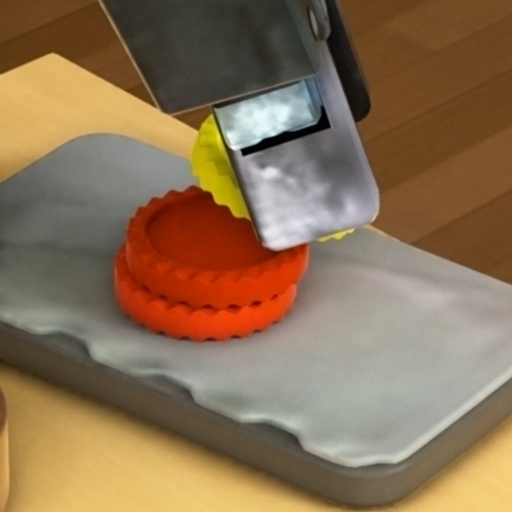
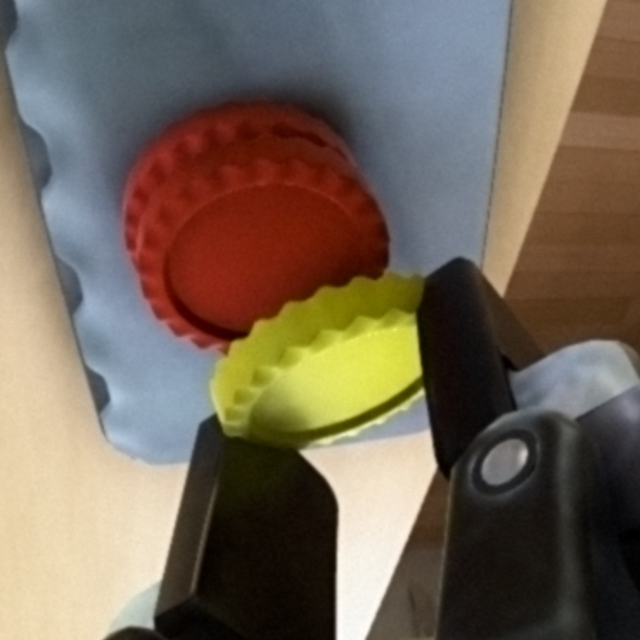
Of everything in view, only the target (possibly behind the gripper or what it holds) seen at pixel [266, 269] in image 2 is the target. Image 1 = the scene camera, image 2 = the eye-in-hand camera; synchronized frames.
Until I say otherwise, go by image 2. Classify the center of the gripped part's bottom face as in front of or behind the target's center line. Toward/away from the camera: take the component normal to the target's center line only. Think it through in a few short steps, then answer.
Image 2: leading end at (331, 349), target at (266, 269)
Image 1: leading end at (274, 187), target at (217, 229)
Let g be the gap along the axis, d the offset away from image 2's camera, and s the offset to the right in image 2
s ≈ 5.7 mm
In image 2 it looks 11.3 mm out along the axis: 0.65 g + 0.76 d - 0.03 s = 11.3
In image 1 it looks 7.6 mm out along the axis: 0.85 g - 0.25 d + 0.47 s = 7.6
Solving: g = 8.2 mm, d = 8.1 mm
=> behind
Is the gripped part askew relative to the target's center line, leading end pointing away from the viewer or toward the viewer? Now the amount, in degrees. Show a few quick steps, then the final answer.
If it were straight, the gripped part would be seen about 47° from end-on
It's seen about 65° from end-on
Its rear end leans 65 - 47 = 18° away from the viewer, so its leading end points toward the viewer
=> toward, 18°
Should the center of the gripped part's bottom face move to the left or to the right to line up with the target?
left
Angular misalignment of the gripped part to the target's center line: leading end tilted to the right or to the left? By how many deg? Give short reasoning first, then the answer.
Leading end at (331, 349)
10 mm back along its center line: (362, 418)
If it were straight, that would be at (347, 409)
The difference has a component of 13.0 px to the right
At about 8.47 px/mm, that's 13.0 / 8.47 = 1.5 mm
Its rear end leans asin(1.5 / 10) = 9° that way, so its leading end points to the left
=> left, 9°
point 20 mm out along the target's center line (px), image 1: (219, 131)
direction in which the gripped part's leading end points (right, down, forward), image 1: [-0.37, 0.80, 0.48]
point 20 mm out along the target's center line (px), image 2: (290, 387)
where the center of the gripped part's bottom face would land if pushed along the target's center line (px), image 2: (320, 305)
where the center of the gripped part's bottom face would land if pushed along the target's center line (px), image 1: (273, 227)
